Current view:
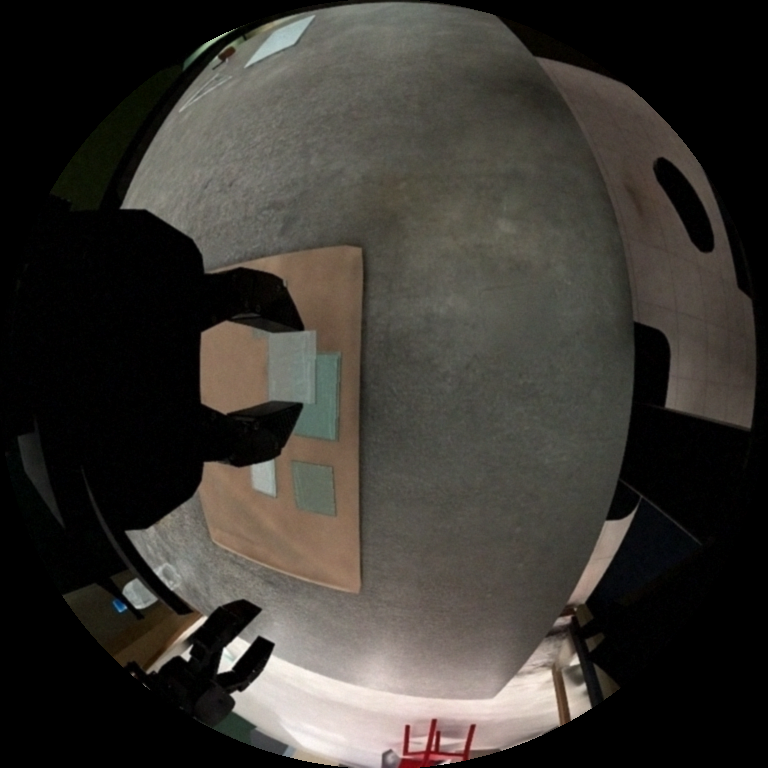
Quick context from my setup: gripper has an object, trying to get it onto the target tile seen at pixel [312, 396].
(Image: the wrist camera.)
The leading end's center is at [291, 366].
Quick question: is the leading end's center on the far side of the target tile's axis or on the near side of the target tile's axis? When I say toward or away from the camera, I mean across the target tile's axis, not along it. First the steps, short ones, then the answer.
Leading end at [291, 366], target tile at [312, 396]
Gap along the axis ≈ 24.6 mm
Pushed straight on, it lands at [307, 366]
Its miss has a component of 1.9 px to the far side
Scale that way ≈ 1.0 px/mm
Offset = 1.9 / 1.0 = 1.9 mm
Answer: Far side
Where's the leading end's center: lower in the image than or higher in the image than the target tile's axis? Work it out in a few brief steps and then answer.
Leading end at [291, 366], target tile at [312, 396]
Gap along the axis ≈ 24.6 mm
Pushed straight on, it lands at [307, 366]
Its miss has a component of 30.2 px toward the top of the picture
Scale that way ≈ 1.17 px/mm
Offset = 30.2 / 1.17 = 25.8 mm
Answer: Higher
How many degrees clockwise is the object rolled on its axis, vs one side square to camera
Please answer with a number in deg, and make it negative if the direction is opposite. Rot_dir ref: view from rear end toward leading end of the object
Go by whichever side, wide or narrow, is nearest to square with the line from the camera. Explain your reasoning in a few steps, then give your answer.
Across its leading end, its midline runs from [291, 401] to [292, 332]
Square to the camera, that would run from [292, 401] to [291, 332]
So it's rolled about 1° clockwise
Answer: 1
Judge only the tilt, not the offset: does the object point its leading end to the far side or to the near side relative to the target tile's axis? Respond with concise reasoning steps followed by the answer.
If it were straight, the object would be seen about 34° from end-on
It's seen about 30° from end-on
Its rear end leans 34 - 30 = 4° to the near side, so its leading end points to the far side
Answer: Far side
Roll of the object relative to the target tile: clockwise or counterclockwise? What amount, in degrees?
Counterclockwise, 2 degrees
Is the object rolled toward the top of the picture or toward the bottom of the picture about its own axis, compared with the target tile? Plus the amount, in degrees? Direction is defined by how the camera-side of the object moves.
Up, 2 degrees
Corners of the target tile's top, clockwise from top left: [292, 353], [337, 355], [335, 440], [291, 433]
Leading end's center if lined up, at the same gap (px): [297, 399]
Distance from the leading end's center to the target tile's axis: 25.9 mm
